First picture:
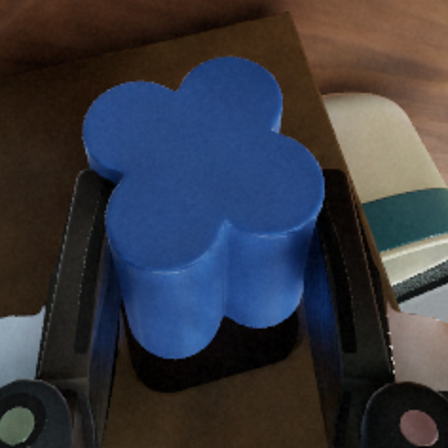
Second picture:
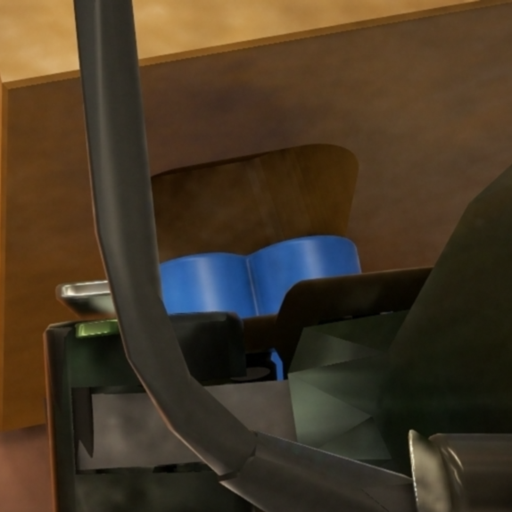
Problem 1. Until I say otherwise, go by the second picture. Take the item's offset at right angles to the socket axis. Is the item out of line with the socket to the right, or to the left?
left
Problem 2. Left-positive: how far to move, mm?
-1 mm
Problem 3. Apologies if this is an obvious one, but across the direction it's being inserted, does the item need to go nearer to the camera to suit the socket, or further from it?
nearer
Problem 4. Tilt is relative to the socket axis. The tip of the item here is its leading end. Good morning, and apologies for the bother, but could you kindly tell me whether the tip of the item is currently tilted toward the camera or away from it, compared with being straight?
Toward
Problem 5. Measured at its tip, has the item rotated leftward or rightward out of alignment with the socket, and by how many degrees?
Rightward, 6°
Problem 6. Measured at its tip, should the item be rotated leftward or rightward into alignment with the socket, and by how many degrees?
Leftward, 6°
